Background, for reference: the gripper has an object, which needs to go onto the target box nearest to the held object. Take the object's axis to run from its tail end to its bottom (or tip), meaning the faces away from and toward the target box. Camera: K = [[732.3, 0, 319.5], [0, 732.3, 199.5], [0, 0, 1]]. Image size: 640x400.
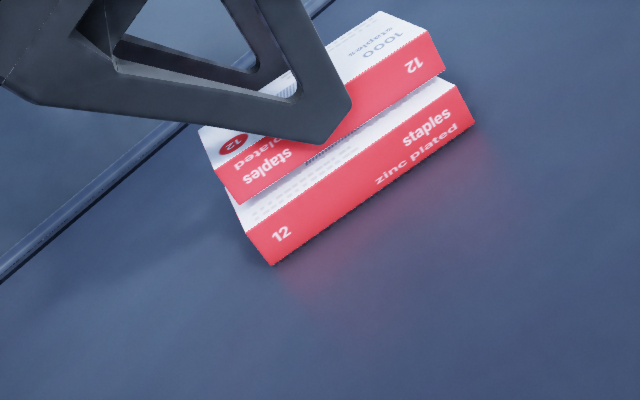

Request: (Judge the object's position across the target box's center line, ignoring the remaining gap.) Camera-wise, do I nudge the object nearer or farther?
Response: nearer
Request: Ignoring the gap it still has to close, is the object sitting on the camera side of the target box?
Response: No
